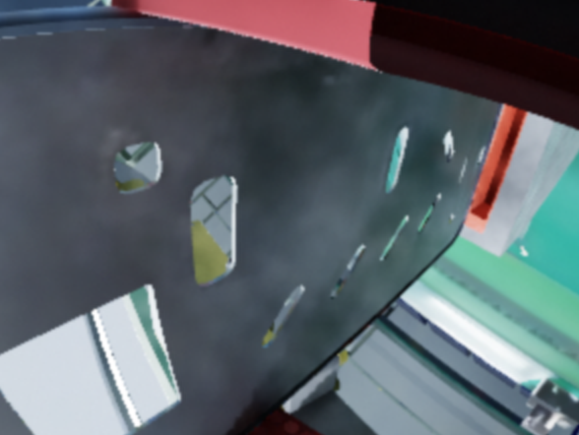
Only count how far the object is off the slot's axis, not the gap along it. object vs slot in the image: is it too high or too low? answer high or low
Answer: high
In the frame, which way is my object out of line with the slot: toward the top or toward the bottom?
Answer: top
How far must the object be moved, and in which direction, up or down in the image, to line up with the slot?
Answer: 2.8 mm down
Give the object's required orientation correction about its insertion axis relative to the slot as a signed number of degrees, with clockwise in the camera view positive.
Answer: 2°
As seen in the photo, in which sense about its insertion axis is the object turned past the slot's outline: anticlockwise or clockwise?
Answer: anticlockwise
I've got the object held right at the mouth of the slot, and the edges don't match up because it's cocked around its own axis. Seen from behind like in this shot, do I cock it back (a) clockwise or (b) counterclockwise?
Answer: a
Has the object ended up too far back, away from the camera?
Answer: No
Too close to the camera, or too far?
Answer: Too close.
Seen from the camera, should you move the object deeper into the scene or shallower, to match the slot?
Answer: Deeper
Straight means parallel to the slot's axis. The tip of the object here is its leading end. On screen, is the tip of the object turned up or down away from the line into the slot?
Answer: up
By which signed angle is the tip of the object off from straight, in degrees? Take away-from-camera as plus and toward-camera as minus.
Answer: +3°
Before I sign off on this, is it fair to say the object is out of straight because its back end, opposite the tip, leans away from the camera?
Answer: No
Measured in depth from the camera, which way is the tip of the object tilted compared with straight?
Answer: Away from the camera
